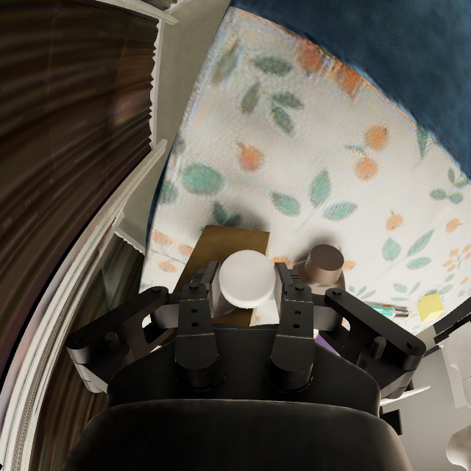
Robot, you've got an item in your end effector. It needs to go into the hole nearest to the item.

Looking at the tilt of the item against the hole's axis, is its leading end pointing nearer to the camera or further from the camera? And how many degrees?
further, 20 deg
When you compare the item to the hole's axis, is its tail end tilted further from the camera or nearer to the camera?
nearer
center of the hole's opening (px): (214, 290)
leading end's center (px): (247, 281)
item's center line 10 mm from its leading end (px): (247, 277)
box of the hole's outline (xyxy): [186, 269, 241, 315]
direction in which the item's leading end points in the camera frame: [0.05, 0.45, 0.89]
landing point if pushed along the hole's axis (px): (247, 289)
